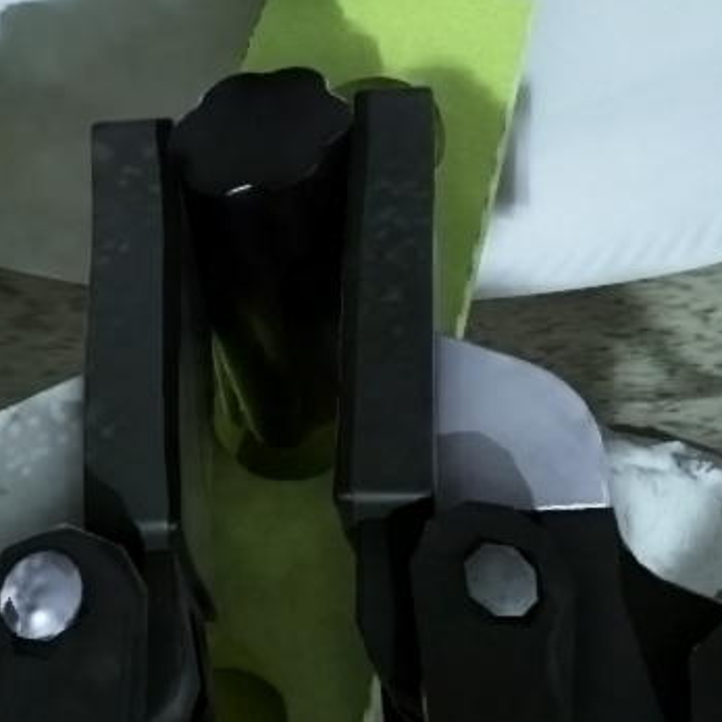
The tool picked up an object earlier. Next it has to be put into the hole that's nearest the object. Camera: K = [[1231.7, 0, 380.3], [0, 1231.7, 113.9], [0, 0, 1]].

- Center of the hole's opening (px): (294,397)
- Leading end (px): (297,388)
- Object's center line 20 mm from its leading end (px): (276,275)
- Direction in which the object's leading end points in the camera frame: [0.05, 0.71, 0.70]
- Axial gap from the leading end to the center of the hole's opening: 0.0030 m
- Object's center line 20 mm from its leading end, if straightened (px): (287,319)
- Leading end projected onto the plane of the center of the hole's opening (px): (299,397)
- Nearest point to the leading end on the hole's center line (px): (293,388)
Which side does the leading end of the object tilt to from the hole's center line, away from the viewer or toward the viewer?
Toward
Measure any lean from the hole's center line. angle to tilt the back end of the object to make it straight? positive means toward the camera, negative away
+14.4°
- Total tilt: 14.4 degrees
